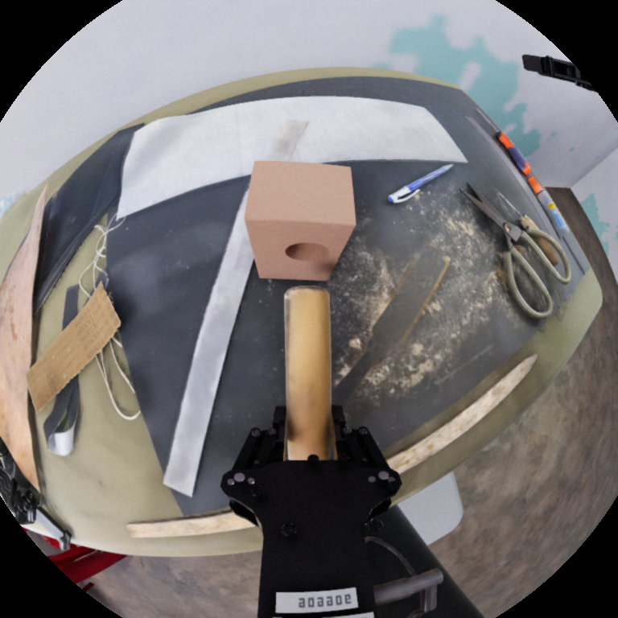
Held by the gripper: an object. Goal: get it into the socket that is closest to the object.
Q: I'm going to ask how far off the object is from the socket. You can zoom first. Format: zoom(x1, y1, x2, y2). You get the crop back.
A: zoom(190, 220, 470, 500)
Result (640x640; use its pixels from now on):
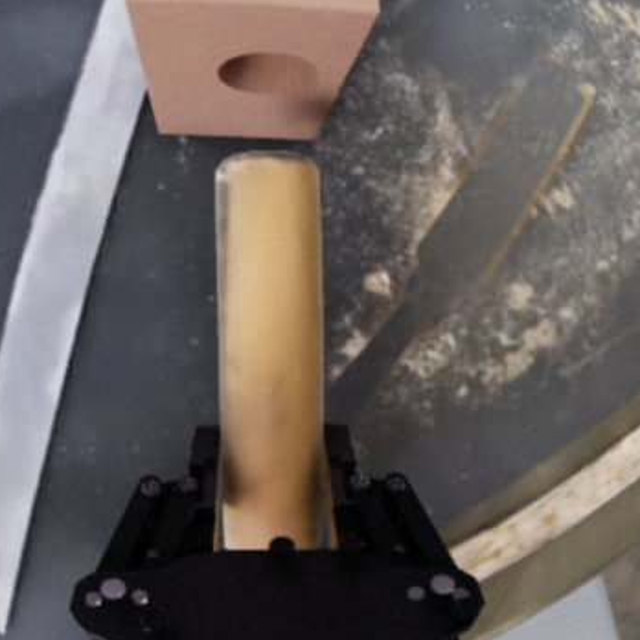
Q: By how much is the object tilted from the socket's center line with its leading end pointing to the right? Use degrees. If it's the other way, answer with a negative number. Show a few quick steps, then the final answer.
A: Leading end at (267, 159)
50 mm back along its center line: (268, 322)
If it were straight, that would be at (264, 323)
The difference has a component of 4.1 px to the right
At about 3.37 px/mm, that's 4.1 / 3.37 = 1.2 mm
Its back end leans asin(1.2 / 50) = 1° that way, so its leading end points to the left
So: -1
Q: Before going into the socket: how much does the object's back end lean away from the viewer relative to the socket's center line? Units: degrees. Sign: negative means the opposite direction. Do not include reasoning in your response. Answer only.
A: 4
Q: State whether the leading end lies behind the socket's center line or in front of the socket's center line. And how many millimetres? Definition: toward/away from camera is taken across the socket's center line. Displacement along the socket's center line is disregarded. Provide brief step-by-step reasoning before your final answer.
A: Leading end at (267, 159), socket at (268, 75)
Gap along the axis ≈ 28.7 mm
Pushed straight in, it lands at (268, 74)
Its miss has a component of 0.1 px toward the viewer
Scale that way ≈ 1.31 px/mm
Offset = 0.1 / 1.31 = 0.1 mm
So: 0.1 mm in front
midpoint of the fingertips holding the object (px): (271, 442)
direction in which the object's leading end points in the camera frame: [-0.01, -0.99, 0.14]
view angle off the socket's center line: 65°
